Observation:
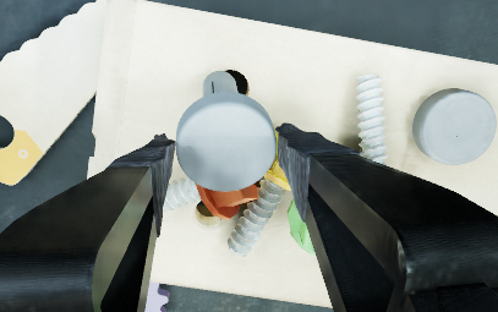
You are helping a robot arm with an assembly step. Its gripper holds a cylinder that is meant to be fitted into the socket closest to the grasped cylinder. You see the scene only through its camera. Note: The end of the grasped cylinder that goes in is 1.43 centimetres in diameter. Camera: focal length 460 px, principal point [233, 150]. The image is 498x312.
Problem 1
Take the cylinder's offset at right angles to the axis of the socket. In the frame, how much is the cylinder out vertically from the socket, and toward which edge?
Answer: 1.4 mm, toward the top edge
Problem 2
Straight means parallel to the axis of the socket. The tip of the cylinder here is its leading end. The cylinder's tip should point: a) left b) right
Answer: b
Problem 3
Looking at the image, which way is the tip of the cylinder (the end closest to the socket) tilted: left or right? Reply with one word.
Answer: left
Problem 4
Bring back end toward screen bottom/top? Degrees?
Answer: Toward screen top, 17°
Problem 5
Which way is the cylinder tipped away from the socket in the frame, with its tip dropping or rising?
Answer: rising
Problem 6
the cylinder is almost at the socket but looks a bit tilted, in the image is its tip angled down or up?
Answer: its tip is angled up.
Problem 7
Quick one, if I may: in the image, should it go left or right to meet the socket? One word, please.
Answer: right
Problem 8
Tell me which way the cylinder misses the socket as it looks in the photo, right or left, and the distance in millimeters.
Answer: Left, 4.7 millimeters
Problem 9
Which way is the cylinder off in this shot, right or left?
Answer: It's off to the left.
